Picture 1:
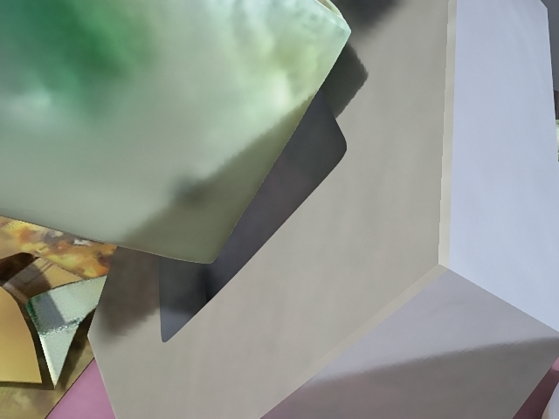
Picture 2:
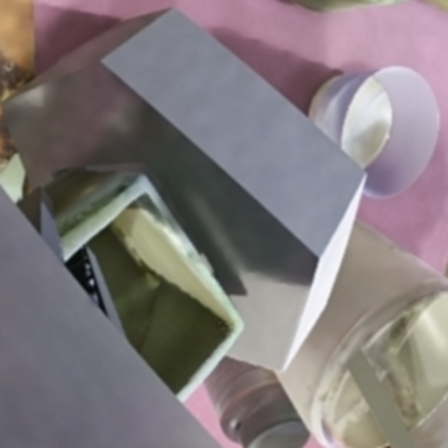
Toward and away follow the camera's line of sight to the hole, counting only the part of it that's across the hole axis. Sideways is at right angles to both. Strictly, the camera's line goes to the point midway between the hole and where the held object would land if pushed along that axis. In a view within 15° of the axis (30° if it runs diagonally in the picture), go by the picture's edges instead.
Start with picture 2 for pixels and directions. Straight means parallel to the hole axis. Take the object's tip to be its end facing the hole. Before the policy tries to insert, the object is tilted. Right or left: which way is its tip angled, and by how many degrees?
Right, 3.3 degrees
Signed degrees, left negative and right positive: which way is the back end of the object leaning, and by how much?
-3.3°
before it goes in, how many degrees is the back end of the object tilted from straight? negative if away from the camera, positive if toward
-8.4°
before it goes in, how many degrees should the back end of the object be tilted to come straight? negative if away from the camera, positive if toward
+8.4°
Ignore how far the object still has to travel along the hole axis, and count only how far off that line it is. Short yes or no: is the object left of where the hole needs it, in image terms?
No
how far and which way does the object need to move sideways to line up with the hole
4.1 mm left
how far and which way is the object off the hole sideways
4.1 mm right
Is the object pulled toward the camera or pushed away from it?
pulled
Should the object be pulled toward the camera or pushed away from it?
pushed
